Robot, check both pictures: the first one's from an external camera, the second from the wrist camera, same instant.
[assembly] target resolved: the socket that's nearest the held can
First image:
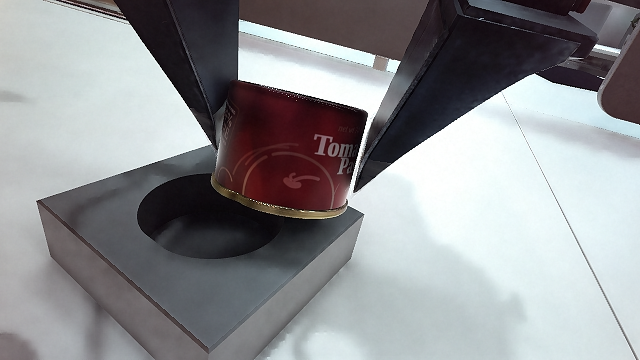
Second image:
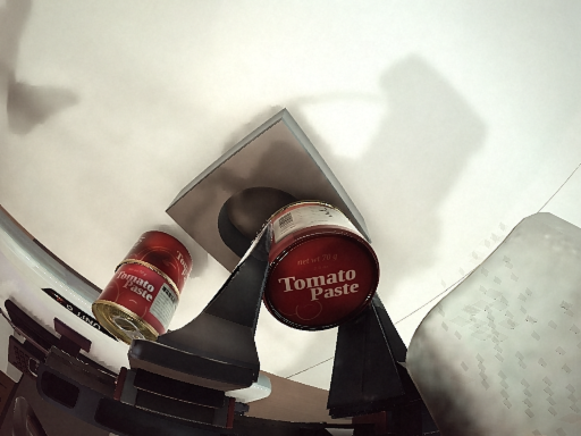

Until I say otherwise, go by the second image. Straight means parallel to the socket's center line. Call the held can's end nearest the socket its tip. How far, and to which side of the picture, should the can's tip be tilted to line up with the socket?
7° to the right
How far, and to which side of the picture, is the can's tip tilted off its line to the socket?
7° to the left
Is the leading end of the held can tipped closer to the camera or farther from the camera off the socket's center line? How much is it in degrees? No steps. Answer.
15° farther
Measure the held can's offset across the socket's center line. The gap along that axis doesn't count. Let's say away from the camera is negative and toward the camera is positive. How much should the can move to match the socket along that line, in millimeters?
+2 mm
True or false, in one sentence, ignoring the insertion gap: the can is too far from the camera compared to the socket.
True, it is too far from the camera.
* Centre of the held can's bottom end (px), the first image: (280, 192)
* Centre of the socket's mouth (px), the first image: (215, 209)
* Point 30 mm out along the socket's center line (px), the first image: (218, 141)
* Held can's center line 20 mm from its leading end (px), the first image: (290, 143)
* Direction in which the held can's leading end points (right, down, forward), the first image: [-0.23, 0.95, 0.24]
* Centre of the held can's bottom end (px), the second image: (307, 247)
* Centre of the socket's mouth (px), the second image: (264, 230)
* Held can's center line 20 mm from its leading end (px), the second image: (314, 265)
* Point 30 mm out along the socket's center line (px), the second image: (257, 267)
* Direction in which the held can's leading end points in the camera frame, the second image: [-0.11, -0.33, 0.94]
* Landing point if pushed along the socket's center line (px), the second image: (307, 236)
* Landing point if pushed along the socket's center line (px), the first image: (277, 211)
